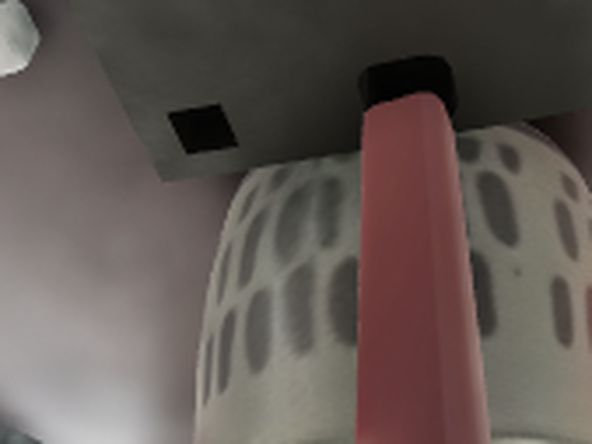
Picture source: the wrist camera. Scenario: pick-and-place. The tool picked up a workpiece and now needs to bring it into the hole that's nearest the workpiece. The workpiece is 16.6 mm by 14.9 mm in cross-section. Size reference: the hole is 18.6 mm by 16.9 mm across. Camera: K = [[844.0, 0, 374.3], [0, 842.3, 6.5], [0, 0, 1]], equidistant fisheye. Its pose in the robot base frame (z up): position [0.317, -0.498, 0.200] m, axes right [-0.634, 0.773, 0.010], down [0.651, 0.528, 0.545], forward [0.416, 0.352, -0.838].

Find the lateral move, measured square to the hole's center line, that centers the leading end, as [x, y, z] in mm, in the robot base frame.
[-5.5, -4.6, 0.0]

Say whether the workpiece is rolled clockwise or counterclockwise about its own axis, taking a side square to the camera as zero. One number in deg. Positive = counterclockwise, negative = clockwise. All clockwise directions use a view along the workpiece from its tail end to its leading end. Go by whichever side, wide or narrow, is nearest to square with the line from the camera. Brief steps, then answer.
Across its leading end, its midline runs from [369, 139] to [448, 117]
Square to the camera, that would run from [366, 130] to [449, 126]
So it's rolled about 16° counterclockwise
Final answer: 16

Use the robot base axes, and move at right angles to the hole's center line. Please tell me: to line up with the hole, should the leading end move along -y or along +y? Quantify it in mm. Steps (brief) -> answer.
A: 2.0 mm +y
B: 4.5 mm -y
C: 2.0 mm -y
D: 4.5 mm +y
Move right ≈ 0.5 mm, along [-0.69, 0.72, 0.00]
Move to the far side ≈ -7.1 mm, along [0.72, 0.69, 0.00]
y: 0.5 × 0.72 + -7.1 × 0.69 = -4.5 mm
Final answer: B

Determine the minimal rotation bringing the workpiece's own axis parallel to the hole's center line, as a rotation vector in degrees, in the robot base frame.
[-5, 4, 0]

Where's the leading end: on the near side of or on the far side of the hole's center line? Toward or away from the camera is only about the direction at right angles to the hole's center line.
far side

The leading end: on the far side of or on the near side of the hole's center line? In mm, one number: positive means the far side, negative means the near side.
7.1

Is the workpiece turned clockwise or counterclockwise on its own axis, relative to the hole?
counterclockwise

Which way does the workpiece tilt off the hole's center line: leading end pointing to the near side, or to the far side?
far side

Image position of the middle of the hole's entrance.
[408, 93]

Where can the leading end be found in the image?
[408, 128]

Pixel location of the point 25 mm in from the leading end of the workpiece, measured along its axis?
[412, 209]

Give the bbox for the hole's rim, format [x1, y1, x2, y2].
[357, 55, 458, 129]

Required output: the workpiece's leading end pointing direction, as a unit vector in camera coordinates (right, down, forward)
[0.00, -0.45, 0.89]

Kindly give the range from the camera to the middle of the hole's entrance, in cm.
16.6 cm

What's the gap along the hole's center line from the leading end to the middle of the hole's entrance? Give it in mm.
2.3 mm

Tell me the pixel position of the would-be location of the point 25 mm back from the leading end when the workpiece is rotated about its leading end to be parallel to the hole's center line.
[414, 220]

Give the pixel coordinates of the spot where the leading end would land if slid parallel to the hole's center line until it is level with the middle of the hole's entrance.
[407, 120]
